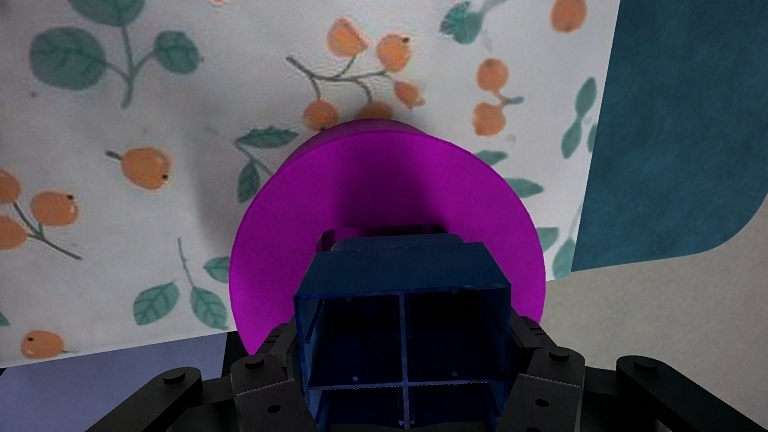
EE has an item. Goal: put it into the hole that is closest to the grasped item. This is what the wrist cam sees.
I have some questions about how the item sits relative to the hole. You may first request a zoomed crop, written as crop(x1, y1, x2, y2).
crop(220, 142, 510, 432)
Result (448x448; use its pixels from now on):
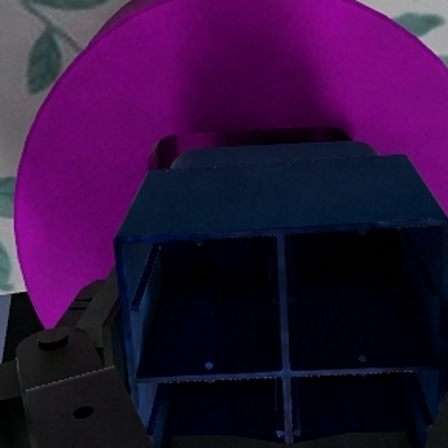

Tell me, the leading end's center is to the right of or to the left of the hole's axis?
Right

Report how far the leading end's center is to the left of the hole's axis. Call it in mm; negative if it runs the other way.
-6.5

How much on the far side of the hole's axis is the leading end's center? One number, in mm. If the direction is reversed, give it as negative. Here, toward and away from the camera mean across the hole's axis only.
+0.4

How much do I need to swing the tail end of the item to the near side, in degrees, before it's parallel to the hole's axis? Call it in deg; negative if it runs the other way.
+5.6

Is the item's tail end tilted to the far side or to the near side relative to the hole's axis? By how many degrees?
Far side, 5.6°

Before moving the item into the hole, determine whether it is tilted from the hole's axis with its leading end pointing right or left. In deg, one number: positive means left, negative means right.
+0.2
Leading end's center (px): (279, 243)
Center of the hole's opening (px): (256, 231)
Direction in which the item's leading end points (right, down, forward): [0.02, -0.27, 0.96]
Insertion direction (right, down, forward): [0.02, -0.17, 0.99]
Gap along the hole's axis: 8.2 mm
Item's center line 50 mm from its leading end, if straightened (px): (284, 336)
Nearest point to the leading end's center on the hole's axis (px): (255, 241)
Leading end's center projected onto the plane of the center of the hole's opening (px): (278, 232)
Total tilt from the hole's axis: 5.6°
